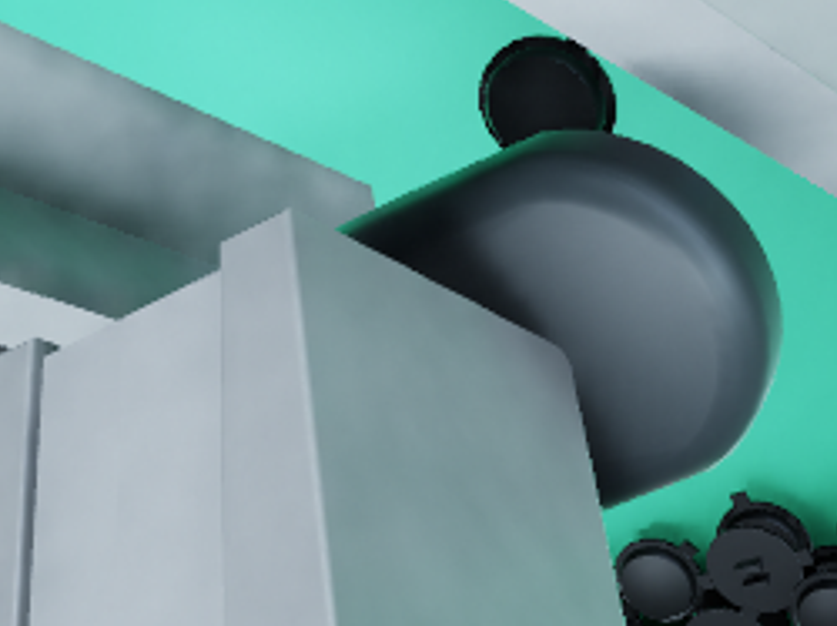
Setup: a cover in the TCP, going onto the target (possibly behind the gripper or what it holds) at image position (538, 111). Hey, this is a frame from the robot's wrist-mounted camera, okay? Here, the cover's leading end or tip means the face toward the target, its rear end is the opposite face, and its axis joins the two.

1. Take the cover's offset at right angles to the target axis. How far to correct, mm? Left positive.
5.6 mm
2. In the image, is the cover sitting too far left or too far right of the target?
Right
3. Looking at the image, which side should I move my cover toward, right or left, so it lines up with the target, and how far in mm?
Left, 5.6 mm
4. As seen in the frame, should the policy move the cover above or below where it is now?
Above
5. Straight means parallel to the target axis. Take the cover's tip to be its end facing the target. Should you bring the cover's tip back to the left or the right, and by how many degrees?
The left, 2°
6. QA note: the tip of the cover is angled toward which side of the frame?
Right
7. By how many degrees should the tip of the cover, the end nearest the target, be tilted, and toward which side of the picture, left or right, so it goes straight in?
2° to the left
